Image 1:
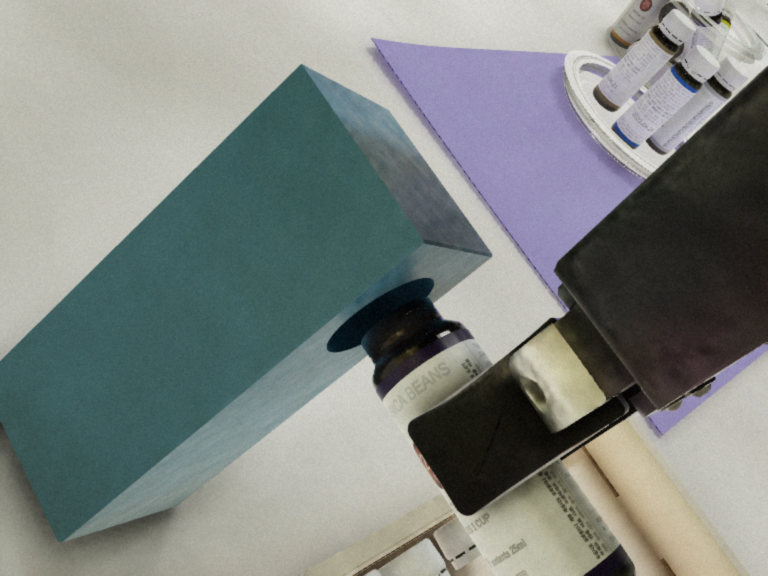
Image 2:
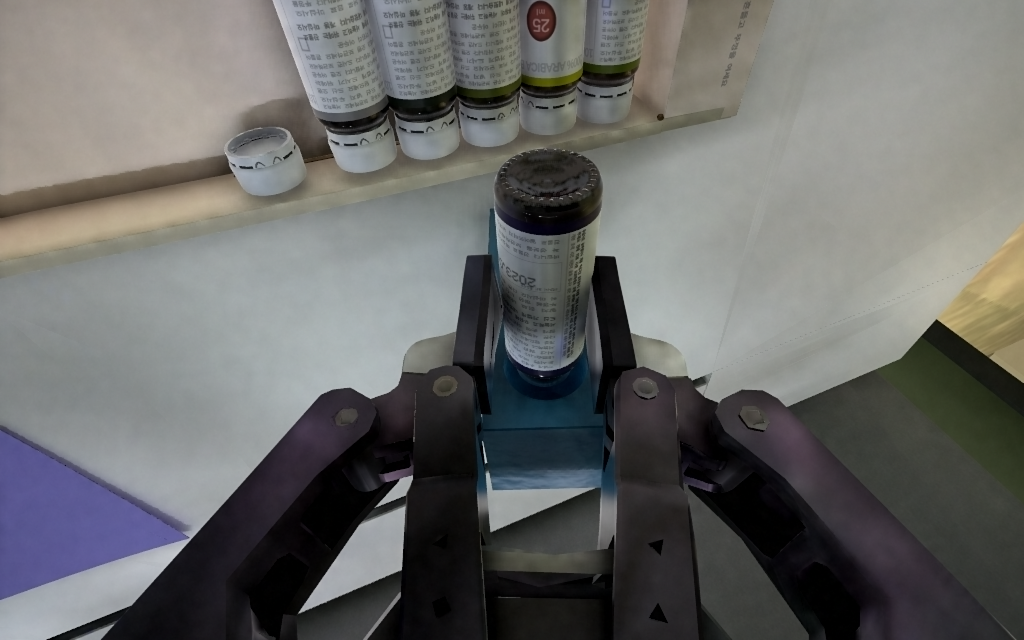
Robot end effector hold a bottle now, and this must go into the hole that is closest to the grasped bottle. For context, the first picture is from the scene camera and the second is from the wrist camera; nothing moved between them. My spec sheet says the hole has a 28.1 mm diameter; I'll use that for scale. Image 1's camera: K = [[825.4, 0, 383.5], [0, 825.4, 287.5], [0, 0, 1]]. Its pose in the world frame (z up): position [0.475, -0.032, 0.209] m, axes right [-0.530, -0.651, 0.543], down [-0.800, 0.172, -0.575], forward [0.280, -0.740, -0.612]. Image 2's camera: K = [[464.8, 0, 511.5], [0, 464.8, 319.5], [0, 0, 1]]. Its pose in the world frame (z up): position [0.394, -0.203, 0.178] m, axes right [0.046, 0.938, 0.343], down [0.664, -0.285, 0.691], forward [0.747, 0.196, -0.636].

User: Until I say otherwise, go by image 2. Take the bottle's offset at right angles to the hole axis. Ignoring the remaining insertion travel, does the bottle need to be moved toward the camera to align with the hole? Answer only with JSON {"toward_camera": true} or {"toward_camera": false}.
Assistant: {"toward_camera": false}
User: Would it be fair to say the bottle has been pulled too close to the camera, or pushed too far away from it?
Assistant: pulled
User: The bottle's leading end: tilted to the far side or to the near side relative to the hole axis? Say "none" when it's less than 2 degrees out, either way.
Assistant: none
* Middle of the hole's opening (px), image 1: (381, 316)
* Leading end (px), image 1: (395, 322)
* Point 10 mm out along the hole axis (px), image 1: (405, 353)
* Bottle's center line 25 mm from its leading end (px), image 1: (460, 416)
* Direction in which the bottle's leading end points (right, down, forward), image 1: [-0.54, -0.79, 0.29]
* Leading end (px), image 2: (543, 363)
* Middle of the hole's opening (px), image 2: (545, 364)
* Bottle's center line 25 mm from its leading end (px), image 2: (545, 312)
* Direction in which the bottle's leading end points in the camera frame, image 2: [0.04, 0.65, 0.76]
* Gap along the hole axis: 3.0 mm
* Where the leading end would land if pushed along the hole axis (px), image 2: (543, 368)
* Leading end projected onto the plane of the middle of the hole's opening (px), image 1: (388, 311)
